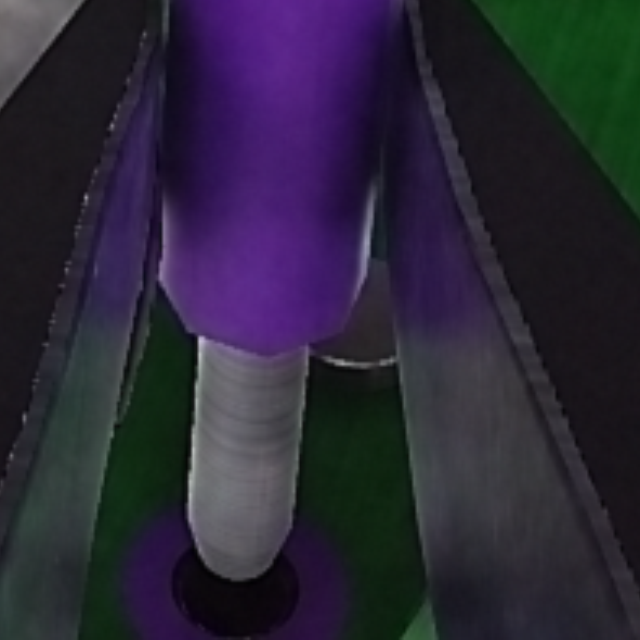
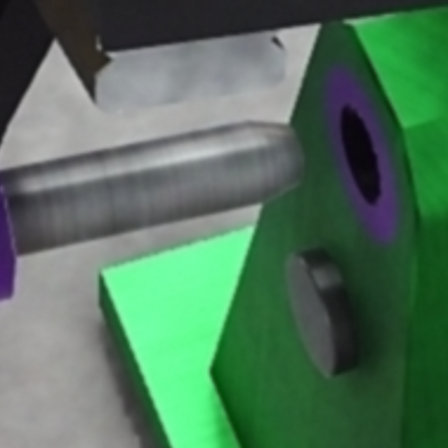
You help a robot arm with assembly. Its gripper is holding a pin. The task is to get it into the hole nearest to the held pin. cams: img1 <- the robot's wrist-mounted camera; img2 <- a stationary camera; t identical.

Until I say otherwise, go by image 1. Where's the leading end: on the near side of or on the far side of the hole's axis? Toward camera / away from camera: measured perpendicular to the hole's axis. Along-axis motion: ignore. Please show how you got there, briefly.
Image 1: leading end at (237, 548), hole at (235, 586)
Image 2: leading end at (294, 153), hole at (361, 154)
Let g be the gap along the axis, d the offset away from image 1's camera, and s the offset to the right in image 1
s ≈ -0.1 mm
In image 1 it looks 2.6 mm out along the axis: 0.68 g + 0.73 d = 2.6
In image 2 it looks 6.1 mm out along the axis: 0.96 g + 0.19 d + 0.2 s = 6.1
Solving: g = 7.0 mm, d = -2.9 mm
So: Near side
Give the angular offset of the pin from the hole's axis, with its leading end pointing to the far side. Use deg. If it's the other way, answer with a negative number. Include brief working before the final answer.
If it were straight, the pin would be seen about 44° from end-on
It's seen about 38° from end-on
Its tail end leans 44 - 38 = 6° to the near side, so its leading end points to the far side
So: 6
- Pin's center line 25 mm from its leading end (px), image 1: (257, 316)
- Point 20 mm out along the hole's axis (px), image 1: (250, 388)
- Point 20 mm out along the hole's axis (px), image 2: (165, 214)
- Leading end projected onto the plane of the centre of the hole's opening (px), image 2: (361, 133)
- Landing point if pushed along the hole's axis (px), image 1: (232, 616)
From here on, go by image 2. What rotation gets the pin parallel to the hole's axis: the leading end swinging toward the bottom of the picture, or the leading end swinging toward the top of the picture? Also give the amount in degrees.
Up, 5 deg
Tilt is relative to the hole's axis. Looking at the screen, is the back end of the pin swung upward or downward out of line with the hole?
upward
